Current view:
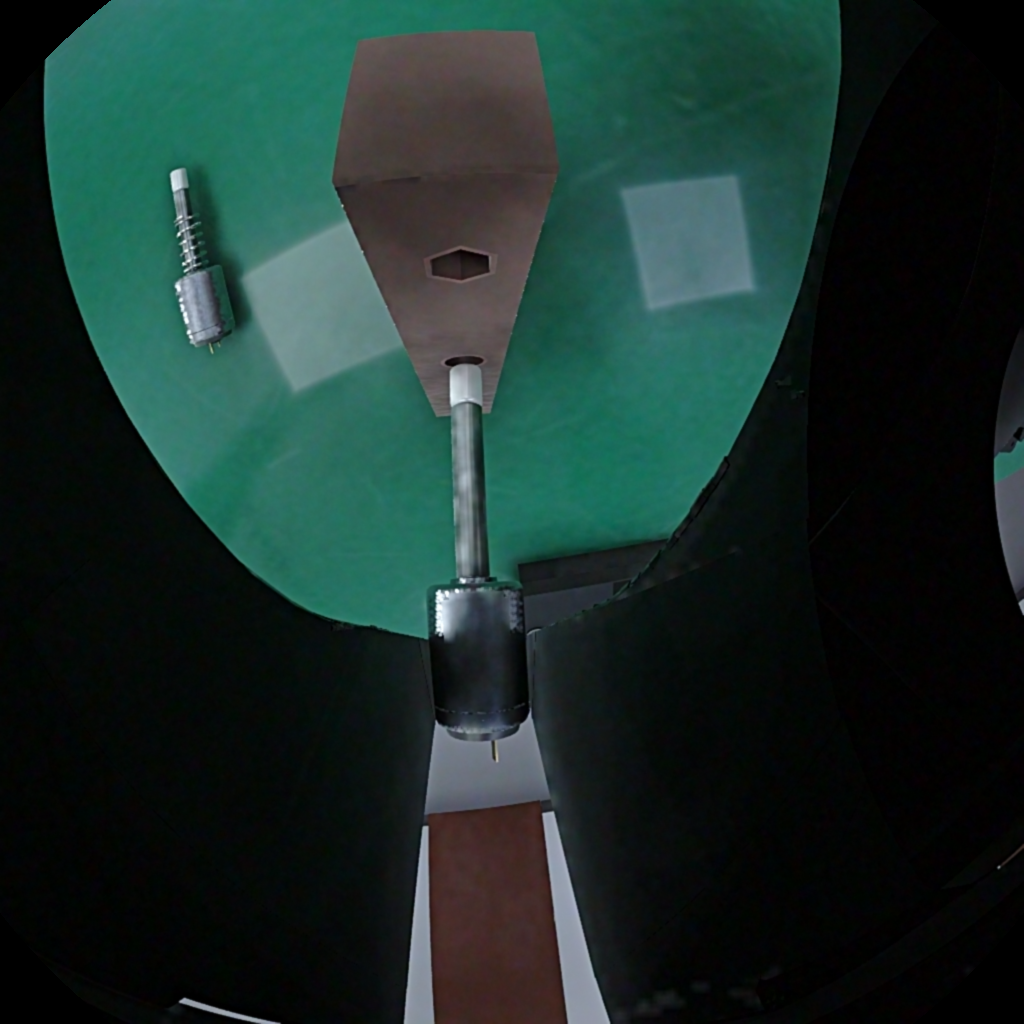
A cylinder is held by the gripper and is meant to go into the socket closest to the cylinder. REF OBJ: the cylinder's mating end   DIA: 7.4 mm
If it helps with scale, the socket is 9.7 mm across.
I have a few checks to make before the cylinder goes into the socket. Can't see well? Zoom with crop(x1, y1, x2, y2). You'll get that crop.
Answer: crop(410, 330, 590, 510)
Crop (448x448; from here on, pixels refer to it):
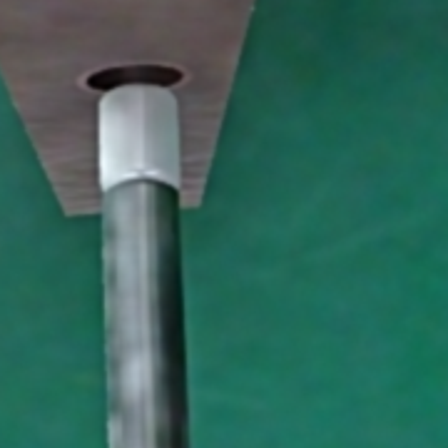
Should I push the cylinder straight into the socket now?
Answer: Not yet. Swing the cylinder's rear end 12° away from the camera, pivoting on its leading end. Shift the cylinder 3.1 mm away from the camera. Then guide it straight in.
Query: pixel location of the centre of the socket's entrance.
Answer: [134, 79]
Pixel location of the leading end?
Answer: [138, 97]
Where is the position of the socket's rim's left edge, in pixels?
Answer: [85, 82]
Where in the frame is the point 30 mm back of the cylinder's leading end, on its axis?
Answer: [148, 402]
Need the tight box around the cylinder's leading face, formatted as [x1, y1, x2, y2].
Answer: [100, 79, 176, 114]
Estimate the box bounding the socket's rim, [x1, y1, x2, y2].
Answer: [86, 64, 183, 92]
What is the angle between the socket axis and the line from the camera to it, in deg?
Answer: 74°
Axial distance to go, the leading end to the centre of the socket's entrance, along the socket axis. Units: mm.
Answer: 2.8 mm
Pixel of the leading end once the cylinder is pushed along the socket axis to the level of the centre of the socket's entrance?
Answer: [136, 70]
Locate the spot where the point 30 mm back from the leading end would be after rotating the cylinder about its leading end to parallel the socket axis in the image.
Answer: [157, 407]
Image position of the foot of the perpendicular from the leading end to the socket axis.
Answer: [136, 105]
